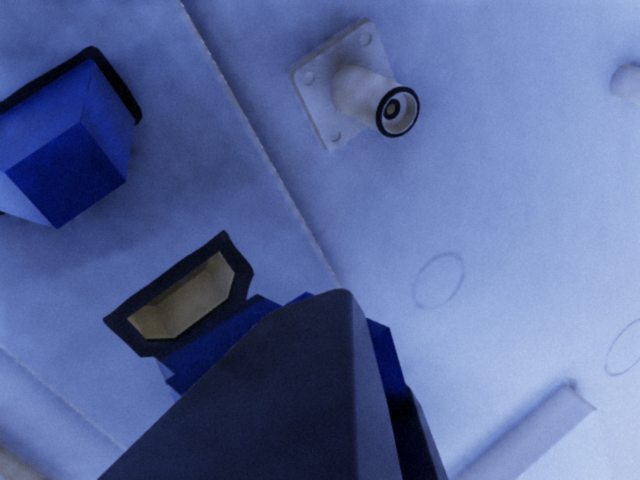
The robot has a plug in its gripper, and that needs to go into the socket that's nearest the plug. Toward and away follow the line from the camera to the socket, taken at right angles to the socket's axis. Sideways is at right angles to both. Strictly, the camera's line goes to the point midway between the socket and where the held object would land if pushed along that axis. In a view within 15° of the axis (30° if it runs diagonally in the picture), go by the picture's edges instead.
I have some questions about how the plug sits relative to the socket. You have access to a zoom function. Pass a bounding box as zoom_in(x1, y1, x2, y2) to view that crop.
zoom_in(0, 140, 340, 480)
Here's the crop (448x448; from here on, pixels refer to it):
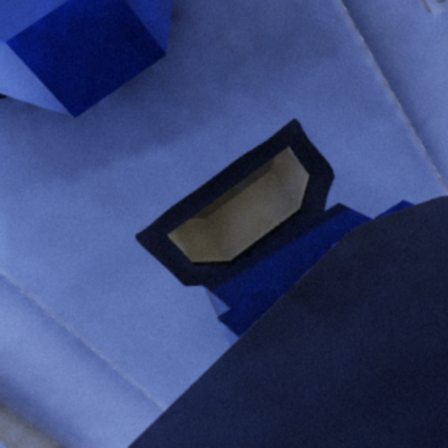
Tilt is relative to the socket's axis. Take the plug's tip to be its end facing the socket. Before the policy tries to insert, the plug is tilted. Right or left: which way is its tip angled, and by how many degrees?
Left, 12 degrees
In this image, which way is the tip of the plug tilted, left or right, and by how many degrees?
Left, 12 degrees
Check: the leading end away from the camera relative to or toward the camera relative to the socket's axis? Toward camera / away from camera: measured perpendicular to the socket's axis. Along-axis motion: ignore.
Toward
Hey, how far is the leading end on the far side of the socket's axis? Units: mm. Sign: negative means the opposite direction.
-6.3
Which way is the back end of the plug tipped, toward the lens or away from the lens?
Toward the lens
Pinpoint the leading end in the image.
(286, 272)
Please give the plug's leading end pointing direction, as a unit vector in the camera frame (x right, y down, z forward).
[-0.58, -0.18, 0.79]
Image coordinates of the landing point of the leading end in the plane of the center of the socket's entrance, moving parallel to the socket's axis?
(225, 179)
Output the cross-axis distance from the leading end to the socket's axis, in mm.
6.3
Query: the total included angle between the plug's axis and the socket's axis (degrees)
16
